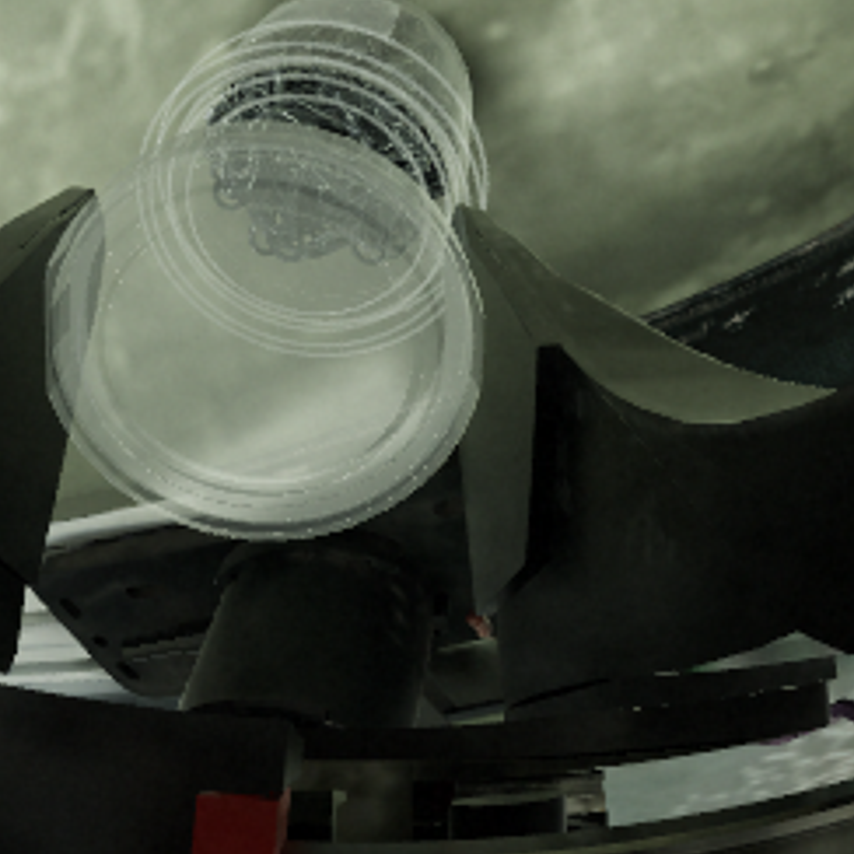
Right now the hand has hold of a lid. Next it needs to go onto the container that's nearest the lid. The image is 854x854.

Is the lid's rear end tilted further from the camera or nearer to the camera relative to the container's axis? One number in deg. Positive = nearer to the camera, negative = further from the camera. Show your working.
If it were straight, the lid would be seen about 37° from end-on
It's seen about 24° from end-on
Its rear end leans 37 - 24 = 13° nearer to the camera, so its leading end points further from the camera
Answer: 13
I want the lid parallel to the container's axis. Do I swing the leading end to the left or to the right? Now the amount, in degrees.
5° right
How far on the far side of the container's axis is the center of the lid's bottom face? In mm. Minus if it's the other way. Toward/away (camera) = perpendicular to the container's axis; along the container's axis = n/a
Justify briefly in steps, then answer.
Leading end at (263, 324), container at (304, 213)
Gap along the axis ≈ 28.9 mm
Pushed straight on, it lands at (303, 228)
Its miss has a component of 14.0 px further from the camera
Scale that way ≈ 5.19 px/mm
Offset = 14.0 / 5.19 = 2.7 mm
Answer: 2.7
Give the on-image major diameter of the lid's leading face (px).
415
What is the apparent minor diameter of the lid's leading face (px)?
374
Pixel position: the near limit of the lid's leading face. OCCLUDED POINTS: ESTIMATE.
(337, 132)
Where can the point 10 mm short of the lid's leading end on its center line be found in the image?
(257, 354)
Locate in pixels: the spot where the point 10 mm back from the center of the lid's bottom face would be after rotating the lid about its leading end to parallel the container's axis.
(246, 366)
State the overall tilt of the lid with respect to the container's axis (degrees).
14
